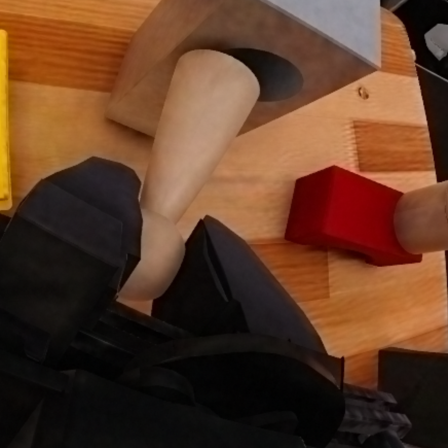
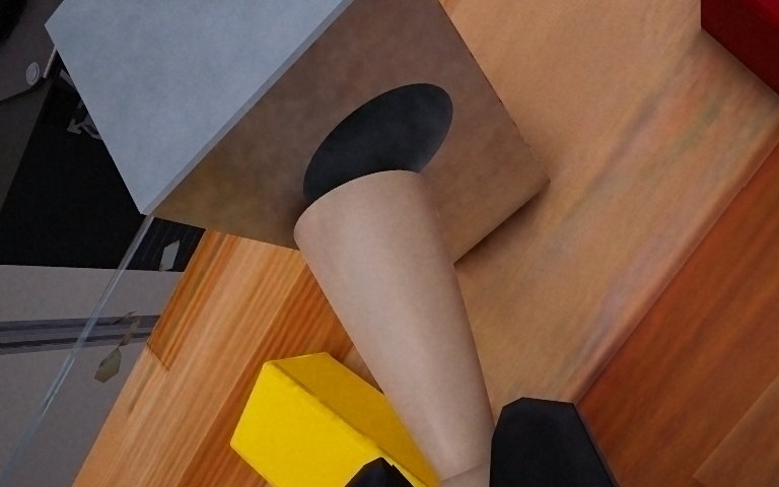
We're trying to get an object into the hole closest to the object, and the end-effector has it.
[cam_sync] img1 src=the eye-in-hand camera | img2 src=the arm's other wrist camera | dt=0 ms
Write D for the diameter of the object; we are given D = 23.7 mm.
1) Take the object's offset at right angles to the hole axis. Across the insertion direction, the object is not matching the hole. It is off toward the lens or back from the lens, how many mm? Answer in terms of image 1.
Toward the lens, 1.1 mm.

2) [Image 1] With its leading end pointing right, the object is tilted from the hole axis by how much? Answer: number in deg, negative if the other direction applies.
8

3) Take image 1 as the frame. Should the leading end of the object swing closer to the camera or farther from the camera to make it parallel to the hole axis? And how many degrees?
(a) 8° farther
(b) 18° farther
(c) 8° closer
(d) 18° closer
c

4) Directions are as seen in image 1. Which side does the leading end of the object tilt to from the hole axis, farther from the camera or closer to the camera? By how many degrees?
farther, 8°
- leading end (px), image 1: (217, 80)
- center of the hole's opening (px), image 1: (253, 77)
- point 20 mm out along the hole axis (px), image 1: (240, 144)
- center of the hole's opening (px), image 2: (381, 155)
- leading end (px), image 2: (363, 214)
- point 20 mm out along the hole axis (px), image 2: (455, 251)
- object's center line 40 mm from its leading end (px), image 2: (466, 456)
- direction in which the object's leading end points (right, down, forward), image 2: [-0.37, -0.85, 0.38]
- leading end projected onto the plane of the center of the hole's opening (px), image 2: (350, 196)
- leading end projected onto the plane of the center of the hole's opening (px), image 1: (220, 68)
